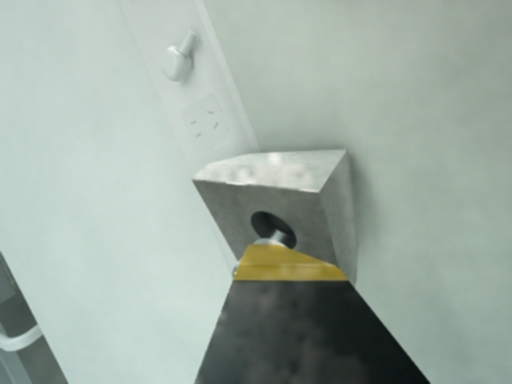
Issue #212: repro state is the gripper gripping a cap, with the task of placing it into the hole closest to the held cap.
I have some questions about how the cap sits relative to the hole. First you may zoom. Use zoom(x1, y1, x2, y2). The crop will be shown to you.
zoom(200, 170, 350, 320)
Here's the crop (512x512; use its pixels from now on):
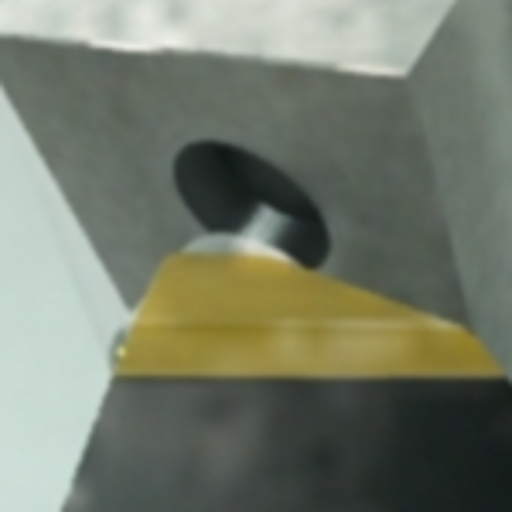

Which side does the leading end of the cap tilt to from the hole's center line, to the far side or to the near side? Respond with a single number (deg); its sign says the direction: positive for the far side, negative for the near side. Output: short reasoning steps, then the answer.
If it were straight, the cap would be seen about 64° from end-on
It's seen about 55° from end-on
Its rear end leans 64 - 55 = 9° to the near side, so its leading end points to the far side
Answer: 9

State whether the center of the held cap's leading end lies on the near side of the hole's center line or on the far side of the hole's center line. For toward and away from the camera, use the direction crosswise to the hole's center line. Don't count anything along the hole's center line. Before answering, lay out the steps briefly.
Leading end at (260,300), hole at (248,209)
Gap along the axis ≈ 14.2 mm
Pushed straight in, it lands at (304,231)
Its miss has a component of 14.4 px to the near side
Scale that way ≈ 3.26 px/mm
Offset = 14.4 / 3.26 = 4.4 mm
Answer: Near side

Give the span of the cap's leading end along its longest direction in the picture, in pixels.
187 px

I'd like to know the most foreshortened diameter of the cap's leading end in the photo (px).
106 px

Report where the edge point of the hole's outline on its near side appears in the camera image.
(274,165)

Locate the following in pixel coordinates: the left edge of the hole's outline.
(175,157)

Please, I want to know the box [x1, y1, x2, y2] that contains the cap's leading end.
[181, 228, 346, 367]

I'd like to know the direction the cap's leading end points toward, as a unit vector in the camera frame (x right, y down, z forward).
[0.50, -0.51, 0.69]

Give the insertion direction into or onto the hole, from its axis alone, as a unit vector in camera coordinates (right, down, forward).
[0.54, -0.60, 0.58]

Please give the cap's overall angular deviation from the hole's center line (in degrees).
8°
